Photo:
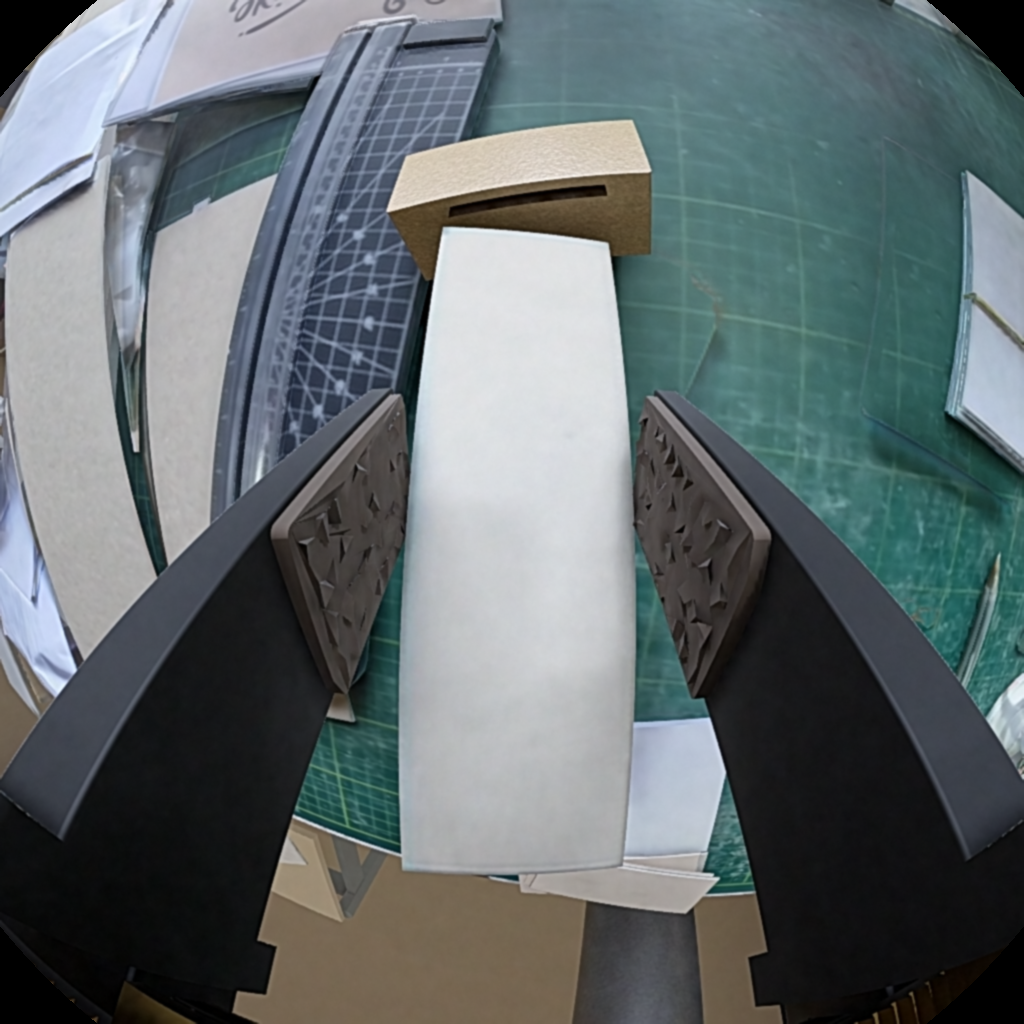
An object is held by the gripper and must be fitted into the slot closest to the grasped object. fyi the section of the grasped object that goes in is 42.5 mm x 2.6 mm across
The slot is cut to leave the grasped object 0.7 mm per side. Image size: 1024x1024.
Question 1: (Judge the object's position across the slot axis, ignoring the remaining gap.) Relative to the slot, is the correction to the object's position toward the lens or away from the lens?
Toward the lens
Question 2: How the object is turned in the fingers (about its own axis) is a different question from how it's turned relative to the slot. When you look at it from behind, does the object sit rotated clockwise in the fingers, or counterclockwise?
clockwise
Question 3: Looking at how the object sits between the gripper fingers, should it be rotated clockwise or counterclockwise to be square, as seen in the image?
Counterclockwise
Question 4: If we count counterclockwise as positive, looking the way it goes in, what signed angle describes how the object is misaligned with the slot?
-17°
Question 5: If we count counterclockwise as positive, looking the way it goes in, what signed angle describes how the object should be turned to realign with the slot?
17°
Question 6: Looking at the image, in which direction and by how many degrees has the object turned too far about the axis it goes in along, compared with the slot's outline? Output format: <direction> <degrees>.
clockwise 17
